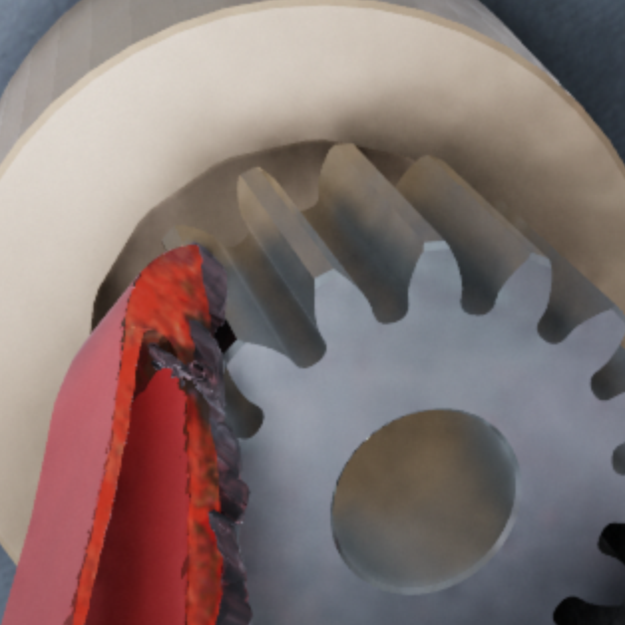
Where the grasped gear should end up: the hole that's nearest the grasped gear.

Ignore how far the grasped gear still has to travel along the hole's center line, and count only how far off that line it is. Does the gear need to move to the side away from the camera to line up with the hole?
Yes

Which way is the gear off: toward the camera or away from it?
Toward the camera, 3.0 mm.

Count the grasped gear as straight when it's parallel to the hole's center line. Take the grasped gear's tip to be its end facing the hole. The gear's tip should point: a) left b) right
b

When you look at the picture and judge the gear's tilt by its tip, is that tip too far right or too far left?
The tip is too far left.

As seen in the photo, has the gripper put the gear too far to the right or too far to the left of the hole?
It has put it too far to the right.

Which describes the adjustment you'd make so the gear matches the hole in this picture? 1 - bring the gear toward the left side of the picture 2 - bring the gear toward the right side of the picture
1

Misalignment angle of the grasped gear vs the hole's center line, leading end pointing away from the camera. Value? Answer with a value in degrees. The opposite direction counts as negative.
-3

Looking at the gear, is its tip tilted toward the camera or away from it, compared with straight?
toward
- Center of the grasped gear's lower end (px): (336, 365)
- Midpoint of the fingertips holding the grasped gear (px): (379, 384)
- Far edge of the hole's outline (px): (368, 553)
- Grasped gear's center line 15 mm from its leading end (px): (386, 441)
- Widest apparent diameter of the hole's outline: 448 px
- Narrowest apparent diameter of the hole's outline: 415 px
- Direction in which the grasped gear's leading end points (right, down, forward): [-0.26, -0.21, 0.94]
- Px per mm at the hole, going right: 10.4
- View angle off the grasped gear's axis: 29 degrees

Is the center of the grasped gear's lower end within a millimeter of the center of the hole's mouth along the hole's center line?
No
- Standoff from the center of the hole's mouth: 10.0 mm
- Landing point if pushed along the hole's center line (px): (323, 322)
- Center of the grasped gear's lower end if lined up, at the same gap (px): (324, 401)
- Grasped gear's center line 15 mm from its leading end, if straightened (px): (359, 440)
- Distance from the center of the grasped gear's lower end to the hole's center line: 3.6 mm
